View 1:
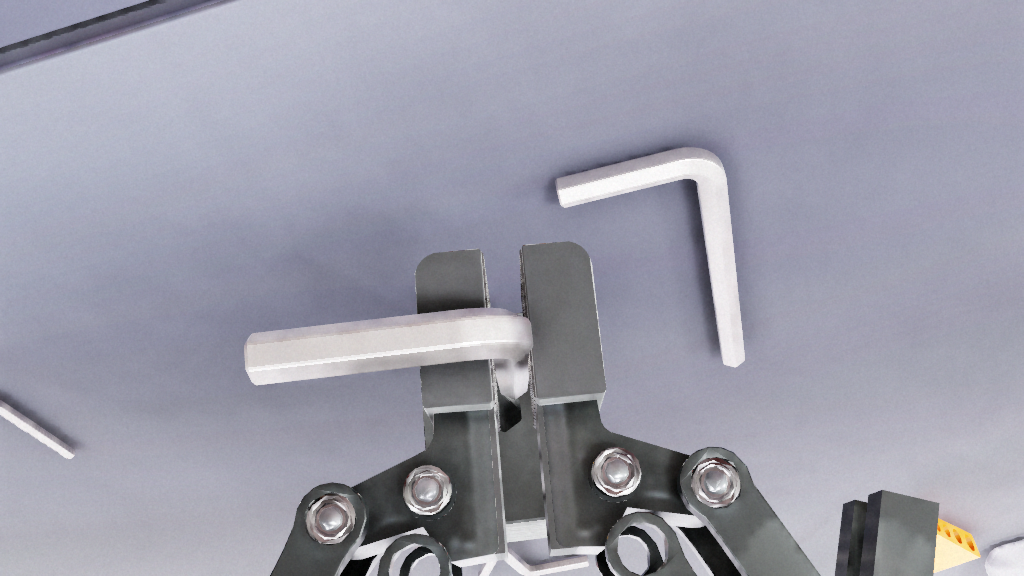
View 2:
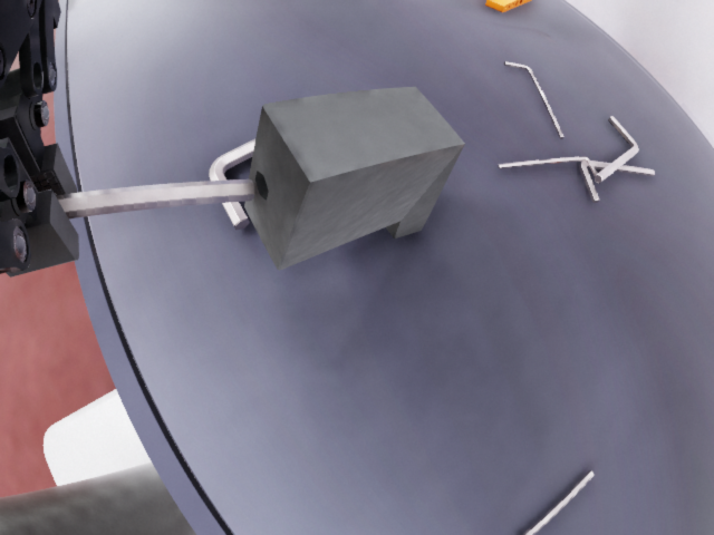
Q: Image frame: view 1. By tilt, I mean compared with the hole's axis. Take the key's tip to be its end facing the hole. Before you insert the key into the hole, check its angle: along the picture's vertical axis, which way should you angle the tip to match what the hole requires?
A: Down

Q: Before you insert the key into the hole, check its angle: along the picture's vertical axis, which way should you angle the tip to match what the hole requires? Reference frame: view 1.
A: Down

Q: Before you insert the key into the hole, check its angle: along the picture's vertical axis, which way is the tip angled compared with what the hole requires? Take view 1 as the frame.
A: Up

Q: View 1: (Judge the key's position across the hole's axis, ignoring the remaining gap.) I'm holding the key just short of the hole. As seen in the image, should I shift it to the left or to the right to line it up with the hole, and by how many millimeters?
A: To the left, 2 mm

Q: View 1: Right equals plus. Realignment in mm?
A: -2 mm

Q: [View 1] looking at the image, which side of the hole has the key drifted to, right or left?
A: right

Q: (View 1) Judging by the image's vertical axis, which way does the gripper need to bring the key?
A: Down

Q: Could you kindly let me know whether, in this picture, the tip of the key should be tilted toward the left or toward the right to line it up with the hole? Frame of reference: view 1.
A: The tip should be tilted toward the right.

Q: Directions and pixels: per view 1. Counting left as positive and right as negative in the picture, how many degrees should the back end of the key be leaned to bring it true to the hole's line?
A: 11°

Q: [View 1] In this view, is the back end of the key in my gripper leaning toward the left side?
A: No
